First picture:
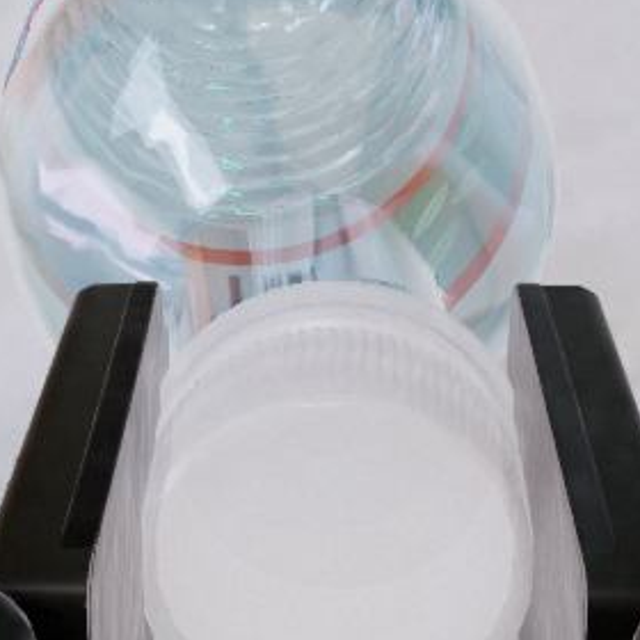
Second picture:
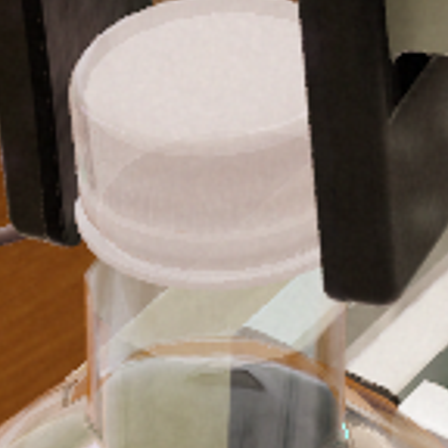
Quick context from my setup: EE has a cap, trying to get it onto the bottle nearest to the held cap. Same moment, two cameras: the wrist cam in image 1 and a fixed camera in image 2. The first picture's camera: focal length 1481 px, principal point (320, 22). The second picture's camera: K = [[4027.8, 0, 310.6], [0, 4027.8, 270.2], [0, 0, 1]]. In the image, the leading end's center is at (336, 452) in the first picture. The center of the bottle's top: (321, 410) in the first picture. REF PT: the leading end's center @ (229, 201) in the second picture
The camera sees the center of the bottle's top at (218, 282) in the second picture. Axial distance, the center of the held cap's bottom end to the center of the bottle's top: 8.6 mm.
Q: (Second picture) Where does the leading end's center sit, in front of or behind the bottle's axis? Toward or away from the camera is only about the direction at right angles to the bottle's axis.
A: Behind
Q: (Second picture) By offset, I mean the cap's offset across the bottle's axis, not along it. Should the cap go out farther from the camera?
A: No
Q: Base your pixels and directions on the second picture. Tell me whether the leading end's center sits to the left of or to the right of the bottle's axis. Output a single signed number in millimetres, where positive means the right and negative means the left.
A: 0.8
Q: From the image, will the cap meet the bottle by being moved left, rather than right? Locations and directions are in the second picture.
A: Yes
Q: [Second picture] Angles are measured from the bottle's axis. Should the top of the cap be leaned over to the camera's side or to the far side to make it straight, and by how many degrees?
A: To the camera's side, 3 degrees.
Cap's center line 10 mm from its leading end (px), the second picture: (219, 110)
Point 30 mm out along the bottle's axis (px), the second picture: (224, 19)
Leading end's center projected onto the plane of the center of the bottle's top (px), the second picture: (227, 274)
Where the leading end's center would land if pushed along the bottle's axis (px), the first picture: (324, 393)
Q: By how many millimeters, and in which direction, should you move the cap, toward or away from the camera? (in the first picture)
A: 1.5 mm away from the camera
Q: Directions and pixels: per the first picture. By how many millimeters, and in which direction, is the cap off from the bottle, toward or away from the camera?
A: 1.5 mm toward the camera
